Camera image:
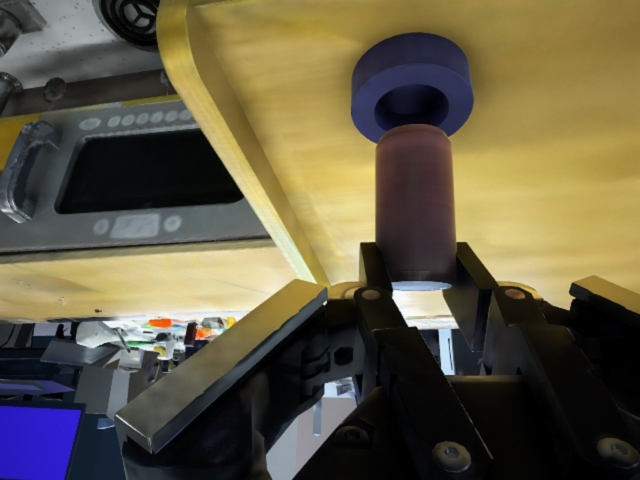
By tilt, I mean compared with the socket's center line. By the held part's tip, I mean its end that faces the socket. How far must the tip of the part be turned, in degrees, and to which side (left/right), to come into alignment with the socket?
2 degrees, left
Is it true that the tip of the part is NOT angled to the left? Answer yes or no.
yes
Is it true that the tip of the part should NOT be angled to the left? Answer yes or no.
no
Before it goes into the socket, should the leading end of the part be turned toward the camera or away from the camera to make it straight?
away
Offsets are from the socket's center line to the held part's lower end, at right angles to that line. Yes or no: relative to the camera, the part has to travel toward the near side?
No
